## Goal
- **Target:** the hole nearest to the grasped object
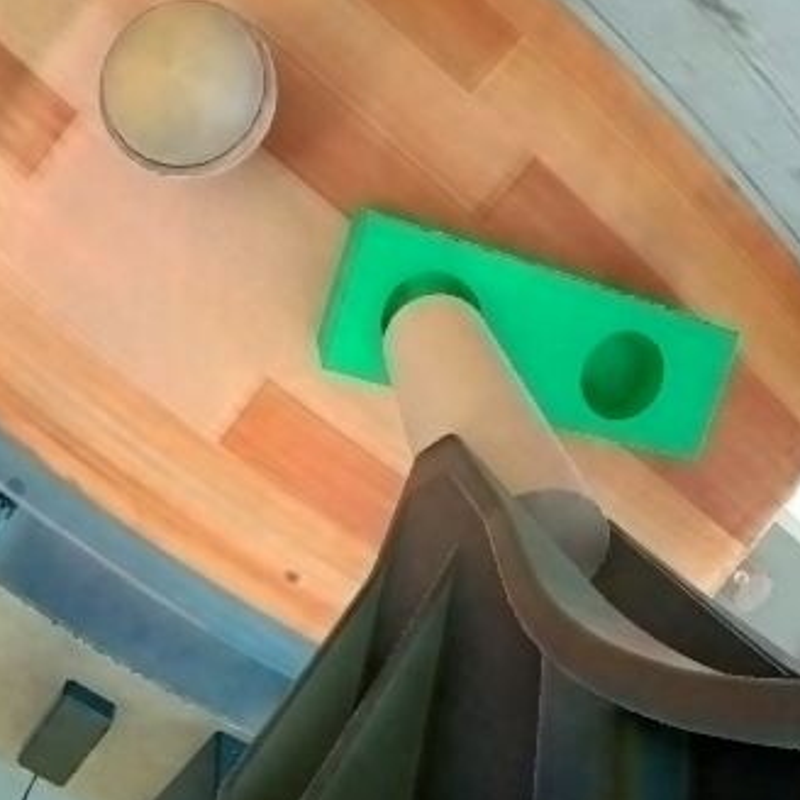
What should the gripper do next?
Swing the grasped object's back end 12° toward the top of the picture, pivoting on its leading end. Move the grasped object 2 mm to the right and 4 mm toward the top of the picture. Then slide it straight in.
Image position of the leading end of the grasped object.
(435, 343)
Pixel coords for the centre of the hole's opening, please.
(432, 322)
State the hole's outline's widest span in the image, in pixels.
103
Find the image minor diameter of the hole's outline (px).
99
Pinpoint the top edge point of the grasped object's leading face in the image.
(436, 294)
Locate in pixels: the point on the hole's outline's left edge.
(381, 325)
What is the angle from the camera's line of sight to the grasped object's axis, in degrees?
27
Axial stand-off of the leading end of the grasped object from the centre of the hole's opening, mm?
Unclear from this far: probably 9 to 31 mm. A closer look would settle it.
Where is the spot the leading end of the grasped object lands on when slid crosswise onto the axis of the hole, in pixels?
(440, 330)
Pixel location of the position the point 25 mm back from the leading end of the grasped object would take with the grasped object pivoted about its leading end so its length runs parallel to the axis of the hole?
(455, 366)
